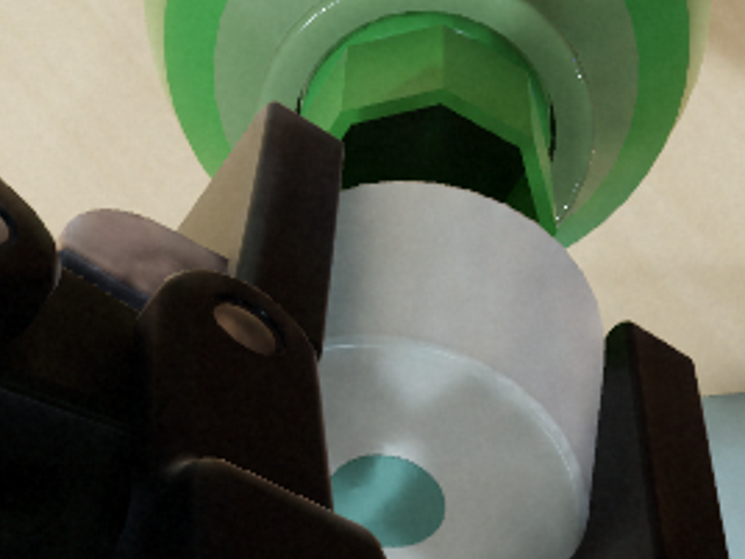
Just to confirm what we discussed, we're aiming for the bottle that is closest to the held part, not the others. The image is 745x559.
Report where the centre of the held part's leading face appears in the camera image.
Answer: x=422, y=326
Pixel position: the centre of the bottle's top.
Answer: x=422, y=213
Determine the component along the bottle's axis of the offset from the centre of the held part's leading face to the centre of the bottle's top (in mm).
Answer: 22.7
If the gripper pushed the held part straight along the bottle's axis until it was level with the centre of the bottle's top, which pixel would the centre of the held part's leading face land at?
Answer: x=424, y=210
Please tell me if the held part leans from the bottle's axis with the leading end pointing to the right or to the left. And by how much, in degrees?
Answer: 7° right
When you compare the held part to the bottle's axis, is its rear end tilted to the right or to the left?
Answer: Left
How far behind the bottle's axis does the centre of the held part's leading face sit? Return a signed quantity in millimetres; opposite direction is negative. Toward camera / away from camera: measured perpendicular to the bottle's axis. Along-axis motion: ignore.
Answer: -0.3
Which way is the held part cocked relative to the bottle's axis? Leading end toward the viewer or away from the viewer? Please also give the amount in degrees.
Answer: 11° toward
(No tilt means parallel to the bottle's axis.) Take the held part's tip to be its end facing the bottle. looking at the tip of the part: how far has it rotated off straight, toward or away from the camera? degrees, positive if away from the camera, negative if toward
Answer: -11°
